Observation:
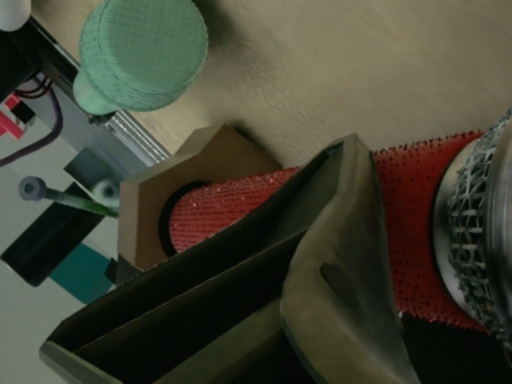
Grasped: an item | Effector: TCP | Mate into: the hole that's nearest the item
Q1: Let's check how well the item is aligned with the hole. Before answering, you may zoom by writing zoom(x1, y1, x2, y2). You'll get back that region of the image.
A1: zoom(90, 130, 280, 320)
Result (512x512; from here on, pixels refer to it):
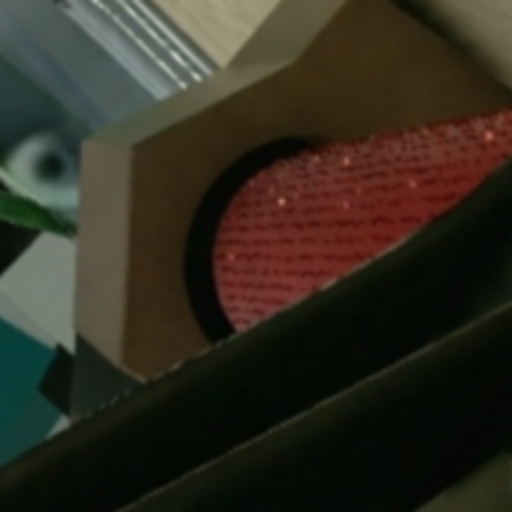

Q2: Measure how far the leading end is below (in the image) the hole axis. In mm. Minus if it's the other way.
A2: -0.5

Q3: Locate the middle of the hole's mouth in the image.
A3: x=309, y=261

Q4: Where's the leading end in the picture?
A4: x=316, y=260

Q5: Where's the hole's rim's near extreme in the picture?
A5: x=190, y=224

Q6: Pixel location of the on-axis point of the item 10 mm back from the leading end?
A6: x=334, y=261

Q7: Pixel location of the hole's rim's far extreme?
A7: x=421, y=296

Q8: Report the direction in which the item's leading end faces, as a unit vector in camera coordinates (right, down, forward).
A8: [-0.38, 0.05, 0.92]

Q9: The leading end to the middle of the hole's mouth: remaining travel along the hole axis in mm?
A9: 2.3 mm

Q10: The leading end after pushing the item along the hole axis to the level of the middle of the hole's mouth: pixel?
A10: x=312, y=259
